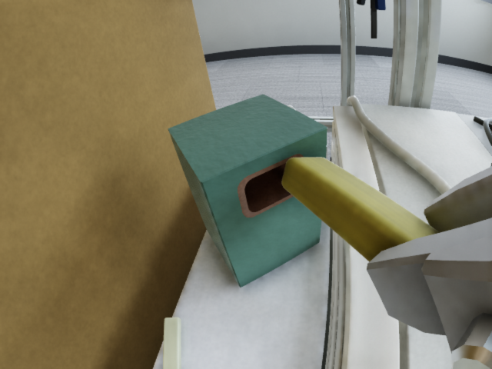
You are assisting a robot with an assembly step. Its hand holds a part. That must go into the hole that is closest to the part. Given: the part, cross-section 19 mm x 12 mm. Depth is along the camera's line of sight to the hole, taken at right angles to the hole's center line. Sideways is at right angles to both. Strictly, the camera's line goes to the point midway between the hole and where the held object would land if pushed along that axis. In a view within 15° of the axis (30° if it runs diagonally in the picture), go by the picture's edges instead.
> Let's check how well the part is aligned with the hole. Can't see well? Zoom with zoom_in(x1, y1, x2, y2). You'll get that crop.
zoom_in(200, 80, 430, 310)
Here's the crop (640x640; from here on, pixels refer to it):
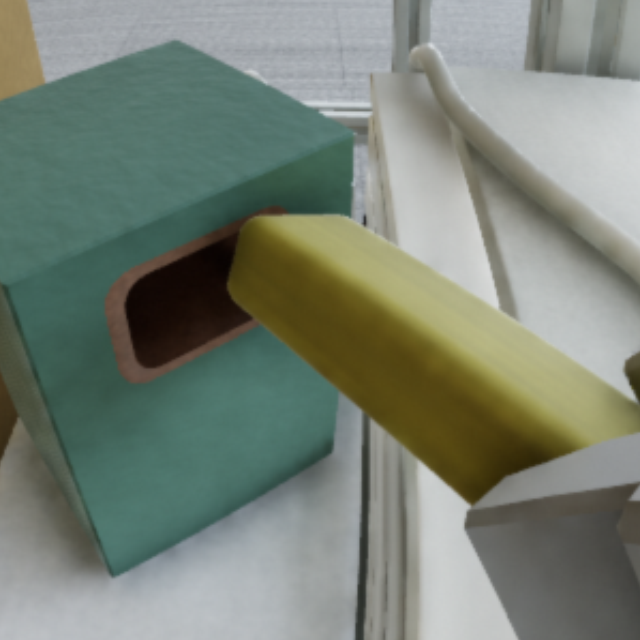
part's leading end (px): (282, 250)
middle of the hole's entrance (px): (207, 297)
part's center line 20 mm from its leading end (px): (388, 325)
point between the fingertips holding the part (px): (598, 484)
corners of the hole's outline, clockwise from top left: (119, 286), (276, 214), (279, 305), (139, 377)
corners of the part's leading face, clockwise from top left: (236, 211), (342, 210), (320, 284), (217, 293)
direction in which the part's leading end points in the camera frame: [-0.45, -0.46, 0.77]
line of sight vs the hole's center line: 49°
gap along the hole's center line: 2.0 mm
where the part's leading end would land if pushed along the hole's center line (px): (273, 243)

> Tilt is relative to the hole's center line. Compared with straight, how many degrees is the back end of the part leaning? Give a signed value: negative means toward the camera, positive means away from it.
-4°

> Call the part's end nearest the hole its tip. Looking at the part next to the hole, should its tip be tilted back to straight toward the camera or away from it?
Its tip should be tilted back toward the camera.

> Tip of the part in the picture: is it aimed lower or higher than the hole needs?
lower

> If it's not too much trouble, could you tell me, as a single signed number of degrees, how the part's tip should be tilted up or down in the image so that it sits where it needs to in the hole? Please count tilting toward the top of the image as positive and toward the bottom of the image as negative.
+3°

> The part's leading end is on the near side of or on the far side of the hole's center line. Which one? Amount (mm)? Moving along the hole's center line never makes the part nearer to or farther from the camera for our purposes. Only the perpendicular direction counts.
2.8 mm to the far side

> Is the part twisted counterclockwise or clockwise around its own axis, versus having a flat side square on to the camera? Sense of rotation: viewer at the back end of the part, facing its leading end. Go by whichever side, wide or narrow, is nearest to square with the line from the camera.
counterclockwise

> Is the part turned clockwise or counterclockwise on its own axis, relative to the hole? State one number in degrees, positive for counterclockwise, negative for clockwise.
-23

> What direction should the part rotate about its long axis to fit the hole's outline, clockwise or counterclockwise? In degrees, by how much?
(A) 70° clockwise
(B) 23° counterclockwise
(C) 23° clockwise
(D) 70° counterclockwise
B
